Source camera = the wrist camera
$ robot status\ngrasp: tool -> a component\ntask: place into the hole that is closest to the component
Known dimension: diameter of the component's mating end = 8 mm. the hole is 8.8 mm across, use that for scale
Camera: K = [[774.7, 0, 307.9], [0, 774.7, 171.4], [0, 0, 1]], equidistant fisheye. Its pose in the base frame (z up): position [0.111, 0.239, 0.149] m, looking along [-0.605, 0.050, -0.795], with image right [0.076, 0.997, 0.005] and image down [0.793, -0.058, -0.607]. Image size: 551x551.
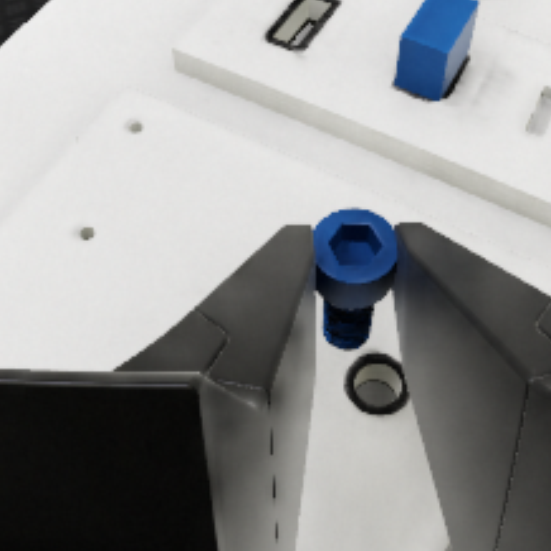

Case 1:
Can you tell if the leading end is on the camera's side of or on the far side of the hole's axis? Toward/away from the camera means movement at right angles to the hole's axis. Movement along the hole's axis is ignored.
Far side
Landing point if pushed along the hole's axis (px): (342, 364)
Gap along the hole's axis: 15.0 mm
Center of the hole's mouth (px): (378, 384)

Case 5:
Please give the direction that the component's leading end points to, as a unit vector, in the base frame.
[-0.01, 0.00, -1.00]
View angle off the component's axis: 25°

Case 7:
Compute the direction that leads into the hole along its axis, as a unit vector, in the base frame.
[0.00, 0.00, -1.00]

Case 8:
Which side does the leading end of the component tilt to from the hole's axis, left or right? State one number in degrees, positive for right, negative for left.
0
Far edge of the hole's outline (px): (381, 362)
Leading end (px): (346, 330)
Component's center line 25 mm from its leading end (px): (354, 254)

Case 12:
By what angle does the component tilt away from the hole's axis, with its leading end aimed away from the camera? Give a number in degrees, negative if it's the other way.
0

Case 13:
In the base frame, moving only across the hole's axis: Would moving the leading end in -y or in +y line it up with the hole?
+y

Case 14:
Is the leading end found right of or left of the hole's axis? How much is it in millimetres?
Left, 7.1 mm

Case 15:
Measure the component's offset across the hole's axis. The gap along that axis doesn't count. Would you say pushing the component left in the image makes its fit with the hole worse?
Yes

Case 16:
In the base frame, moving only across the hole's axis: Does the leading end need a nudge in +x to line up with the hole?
Yes
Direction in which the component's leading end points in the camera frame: [0.00, 0.60, 0.80]
